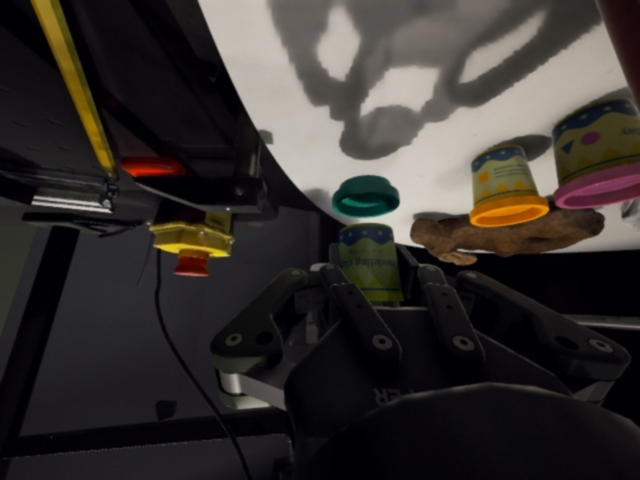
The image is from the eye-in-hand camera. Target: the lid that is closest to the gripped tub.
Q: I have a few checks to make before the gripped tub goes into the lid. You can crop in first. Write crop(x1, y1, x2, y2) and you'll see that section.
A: crop(300, 170, 460, 330)
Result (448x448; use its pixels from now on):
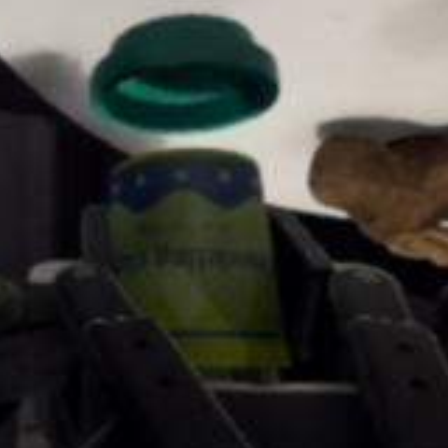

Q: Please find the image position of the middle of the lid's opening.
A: [182, 103]

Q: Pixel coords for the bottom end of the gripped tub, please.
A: [183, 169]

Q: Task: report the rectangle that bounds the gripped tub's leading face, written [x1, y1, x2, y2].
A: [111, 145, 258, 187]

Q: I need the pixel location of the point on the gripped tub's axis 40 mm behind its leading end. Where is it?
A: [189, 327]

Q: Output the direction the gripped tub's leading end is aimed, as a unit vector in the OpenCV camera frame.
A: [0.01, -0.97, 0.25]

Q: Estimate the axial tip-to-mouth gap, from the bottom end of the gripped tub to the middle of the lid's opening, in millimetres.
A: 20.7 mm

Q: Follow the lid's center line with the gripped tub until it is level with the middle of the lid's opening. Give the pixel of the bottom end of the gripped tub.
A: [181, 94]

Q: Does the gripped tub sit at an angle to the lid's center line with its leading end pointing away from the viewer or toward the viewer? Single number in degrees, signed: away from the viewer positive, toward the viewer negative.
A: 0

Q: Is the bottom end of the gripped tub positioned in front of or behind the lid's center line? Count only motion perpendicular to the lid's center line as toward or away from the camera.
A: In front

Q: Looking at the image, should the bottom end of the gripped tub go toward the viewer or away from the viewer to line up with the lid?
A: Away
